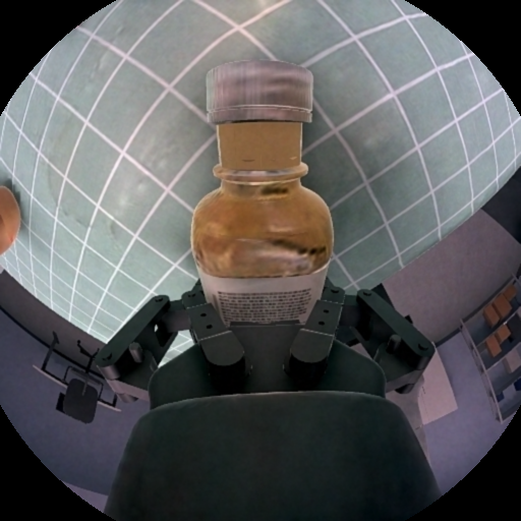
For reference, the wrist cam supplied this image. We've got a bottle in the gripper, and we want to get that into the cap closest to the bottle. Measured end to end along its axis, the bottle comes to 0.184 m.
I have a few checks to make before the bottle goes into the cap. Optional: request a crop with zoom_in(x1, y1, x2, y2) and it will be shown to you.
zoom_in(130, 30, 440, 340)
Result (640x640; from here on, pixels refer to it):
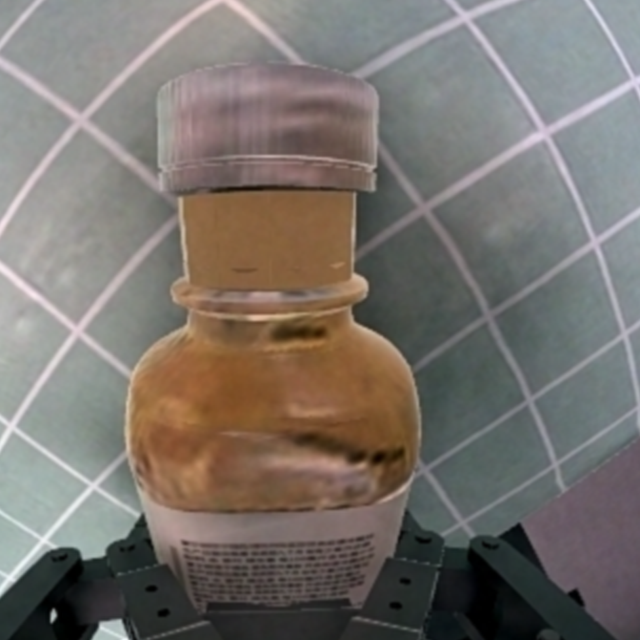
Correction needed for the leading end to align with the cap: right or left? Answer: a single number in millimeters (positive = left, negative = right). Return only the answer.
-0.1
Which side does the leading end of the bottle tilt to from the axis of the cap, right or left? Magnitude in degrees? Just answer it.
1 deg left
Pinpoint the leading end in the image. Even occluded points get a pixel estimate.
(267, 190)
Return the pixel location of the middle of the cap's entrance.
(267, 185)
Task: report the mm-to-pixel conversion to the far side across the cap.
0.0
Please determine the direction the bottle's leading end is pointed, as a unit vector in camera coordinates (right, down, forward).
[-0.02, -0.78, -0.62]
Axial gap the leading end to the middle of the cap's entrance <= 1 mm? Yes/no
Yes
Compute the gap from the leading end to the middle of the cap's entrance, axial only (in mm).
0.9
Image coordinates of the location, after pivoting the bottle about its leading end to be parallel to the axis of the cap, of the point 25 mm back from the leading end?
(267, 303)
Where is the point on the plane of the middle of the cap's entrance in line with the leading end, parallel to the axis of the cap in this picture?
(267, 185)
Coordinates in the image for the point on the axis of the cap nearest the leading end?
(267, 190)
